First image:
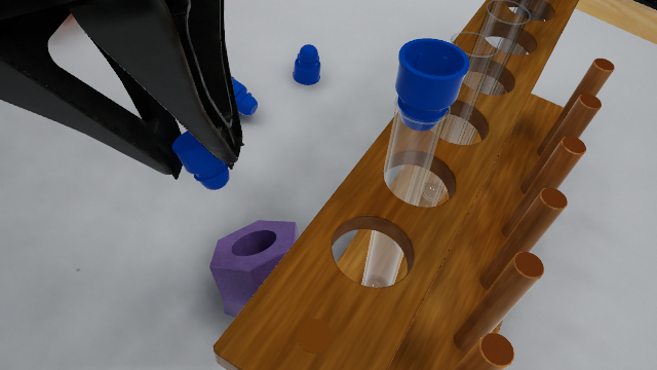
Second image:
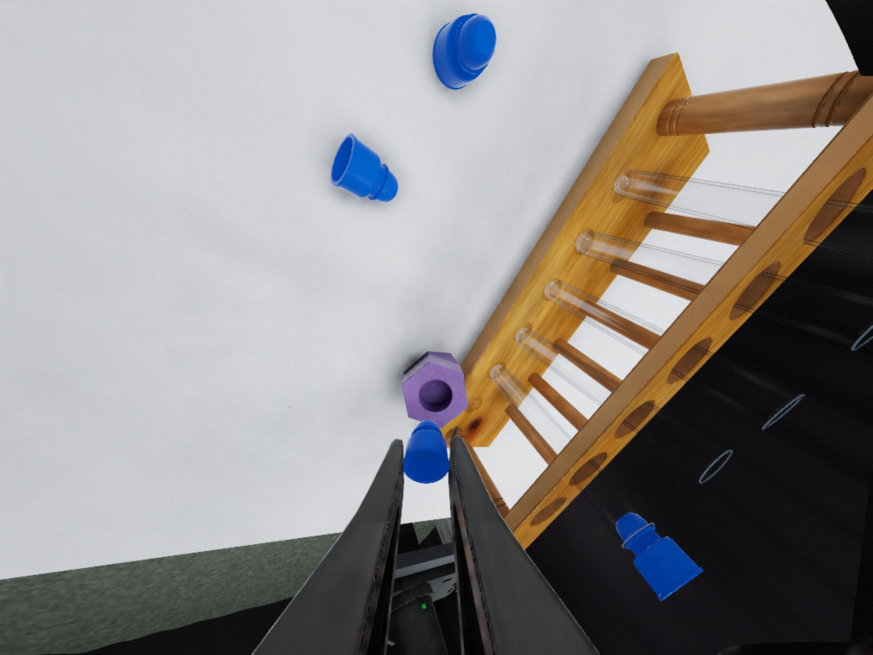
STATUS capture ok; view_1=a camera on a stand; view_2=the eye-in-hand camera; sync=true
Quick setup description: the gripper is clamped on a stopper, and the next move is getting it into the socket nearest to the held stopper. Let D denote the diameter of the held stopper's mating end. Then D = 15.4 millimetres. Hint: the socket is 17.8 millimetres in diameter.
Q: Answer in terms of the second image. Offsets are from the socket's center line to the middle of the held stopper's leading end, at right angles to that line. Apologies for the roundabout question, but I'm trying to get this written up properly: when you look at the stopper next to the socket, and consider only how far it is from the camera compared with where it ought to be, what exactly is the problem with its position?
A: It's too far from the camera

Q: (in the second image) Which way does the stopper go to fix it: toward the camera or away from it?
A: Toward the camera, 2.6 mm.

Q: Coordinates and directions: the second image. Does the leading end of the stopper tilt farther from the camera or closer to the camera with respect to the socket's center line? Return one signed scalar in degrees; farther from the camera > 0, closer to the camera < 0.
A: -12
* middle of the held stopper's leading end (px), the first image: (218, 184)
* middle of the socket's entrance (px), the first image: (254, 242)
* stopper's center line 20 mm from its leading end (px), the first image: (195, 137)
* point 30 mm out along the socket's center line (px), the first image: (229, 172)
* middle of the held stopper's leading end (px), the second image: (427, 427)
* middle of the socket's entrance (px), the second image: (435, 395)
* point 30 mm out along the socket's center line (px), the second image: (437, 424)
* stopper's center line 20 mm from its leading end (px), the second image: (426, 466)
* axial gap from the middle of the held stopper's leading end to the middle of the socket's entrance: 27.3 mm
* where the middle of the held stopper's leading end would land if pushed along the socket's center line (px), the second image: (427, 400)
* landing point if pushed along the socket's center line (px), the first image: (242, 248)
